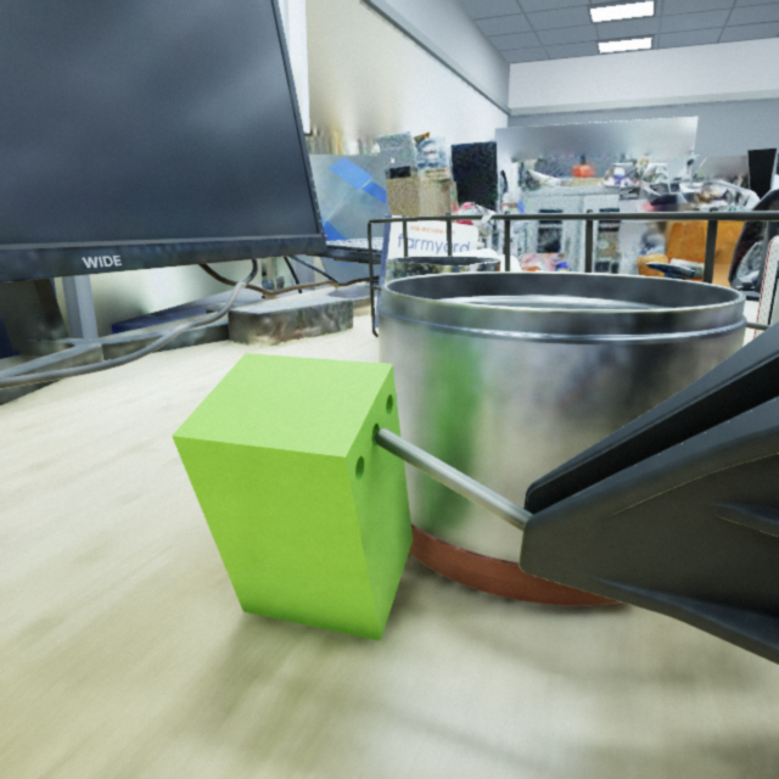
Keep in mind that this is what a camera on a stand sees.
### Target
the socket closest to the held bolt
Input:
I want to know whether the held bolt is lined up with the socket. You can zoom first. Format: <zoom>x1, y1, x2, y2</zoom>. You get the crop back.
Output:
<zoom>350, 380, 500, 530</zoom>
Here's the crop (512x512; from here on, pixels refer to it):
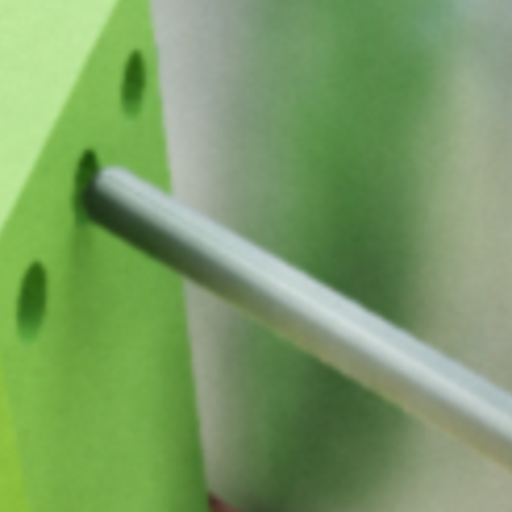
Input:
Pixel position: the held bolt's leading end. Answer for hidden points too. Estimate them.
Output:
(94, 187)
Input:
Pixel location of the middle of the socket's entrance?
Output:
(85, 188)
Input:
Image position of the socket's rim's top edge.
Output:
(90, 147)
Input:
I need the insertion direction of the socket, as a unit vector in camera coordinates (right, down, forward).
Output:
[-0.95, -0.08, 0.29]
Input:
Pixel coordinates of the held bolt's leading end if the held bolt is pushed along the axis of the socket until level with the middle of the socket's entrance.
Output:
(84, 186)
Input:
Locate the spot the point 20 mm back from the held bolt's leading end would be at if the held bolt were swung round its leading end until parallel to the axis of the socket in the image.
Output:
(386, 219)
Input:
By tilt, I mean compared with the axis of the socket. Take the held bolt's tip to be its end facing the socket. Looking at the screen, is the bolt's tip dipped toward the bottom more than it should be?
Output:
No
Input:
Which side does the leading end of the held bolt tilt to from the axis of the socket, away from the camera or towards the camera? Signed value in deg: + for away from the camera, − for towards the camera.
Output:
5
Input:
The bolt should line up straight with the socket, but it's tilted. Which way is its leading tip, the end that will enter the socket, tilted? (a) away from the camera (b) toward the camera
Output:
a
